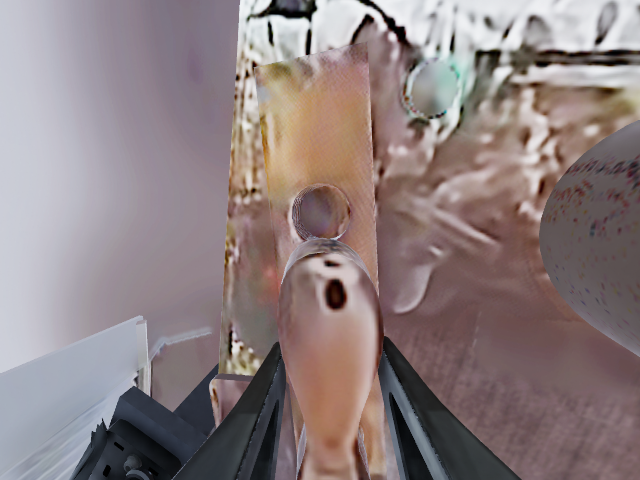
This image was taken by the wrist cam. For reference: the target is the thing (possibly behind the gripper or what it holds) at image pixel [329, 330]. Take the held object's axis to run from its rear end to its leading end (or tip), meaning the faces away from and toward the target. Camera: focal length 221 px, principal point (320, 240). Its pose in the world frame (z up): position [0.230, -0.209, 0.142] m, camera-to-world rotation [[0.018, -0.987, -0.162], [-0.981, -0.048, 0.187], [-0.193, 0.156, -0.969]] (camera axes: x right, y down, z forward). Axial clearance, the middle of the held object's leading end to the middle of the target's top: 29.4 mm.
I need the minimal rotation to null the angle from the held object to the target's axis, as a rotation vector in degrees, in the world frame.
[-10, -1, 0]
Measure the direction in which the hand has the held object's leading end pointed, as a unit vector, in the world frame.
[-0.02, 0.17, -0.99]
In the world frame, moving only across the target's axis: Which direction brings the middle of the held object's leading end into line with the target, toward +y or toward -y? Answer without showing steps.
+y
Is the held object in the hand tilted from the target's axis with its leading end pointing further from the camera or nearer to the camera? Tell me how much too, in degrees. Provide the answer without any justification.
Further, 2.8 degrees
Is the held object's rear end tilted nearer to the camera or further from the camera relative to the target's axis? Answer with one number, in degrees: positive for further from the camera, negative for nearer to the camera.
-2.8
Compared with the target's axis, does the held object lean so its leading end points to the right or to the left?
Left
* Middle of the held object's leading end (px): (326, 364)
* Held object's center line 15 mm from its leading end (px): (326, 390)
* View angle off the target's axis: 32.3 degrees
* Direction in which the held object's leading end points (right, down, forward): [0.03, -0.15, 0.99]
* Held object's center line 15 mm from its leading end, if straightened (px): (320, 390)
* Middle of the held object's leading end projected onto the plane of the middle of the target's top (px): (334, 330)
